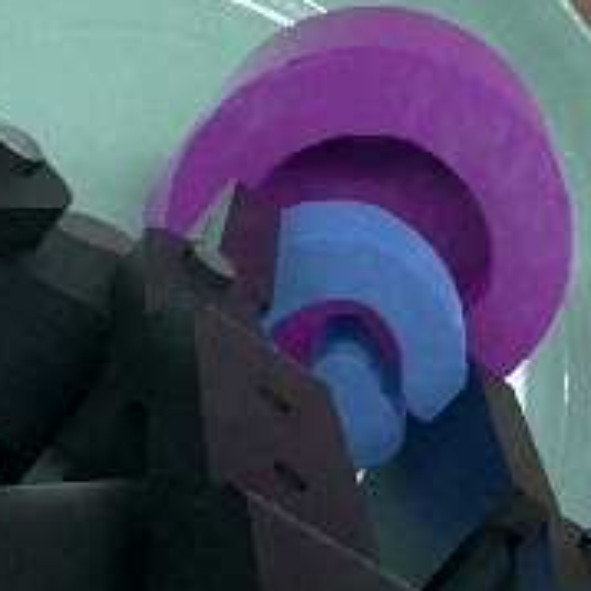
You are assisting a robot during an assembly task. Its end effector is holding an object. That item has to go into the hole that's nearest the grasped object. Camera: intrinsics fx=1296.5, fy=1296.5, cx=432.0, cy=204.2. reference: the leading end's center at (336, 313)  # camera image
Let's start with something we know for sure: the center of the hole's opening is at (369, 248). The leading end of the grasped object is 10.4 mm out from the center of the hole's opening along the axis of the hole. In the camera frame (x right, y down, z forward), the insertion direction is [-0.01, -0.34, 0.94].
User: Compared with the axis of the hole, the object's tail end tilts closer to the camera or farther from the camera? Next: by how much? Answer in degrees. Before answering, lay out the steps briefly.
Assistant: If it were straight, the object would be seen about 25° from end-on
It's seen about 25° from end-on
Its tail end leans 25 - 25 = 0°
Final answer: 0°
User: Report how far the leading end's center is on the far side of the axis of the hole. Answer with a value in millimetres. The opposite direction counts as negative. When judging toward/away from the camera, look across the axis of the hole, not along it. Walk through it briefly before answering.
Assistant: Leading end at (336, 313), hole at (369, 248)
Gap along the axis ≈ 10.4 mm
Pushed straight in, it lands at (341, 280)
Its miss has a component of 35.0 px farther from the camera
Scale that way ≈ 6.93 px/mm
Offset = 35.0 / 6.93 = 5.1 mm
Final answer: +5.1
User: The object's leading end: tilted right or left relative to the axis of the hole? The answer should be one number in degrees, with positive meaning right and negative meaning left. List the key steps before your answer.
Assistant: Leading end at (336, 313)
10 mm back along its center line: (332, 348)
If it were straight, that would be at (332, 349)
The difference has a component of 0.2 px right
At about 8.43 px/mm, that's 0.2 / 8.43 = 0.0 mm
Its tail end leans asin(0.0 / 10) = 0° that way
Final answer: 0
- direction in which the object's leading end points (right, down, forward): [-0.01, -0.34, 0.94]
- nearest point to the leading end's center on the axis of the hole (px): (366, 279)
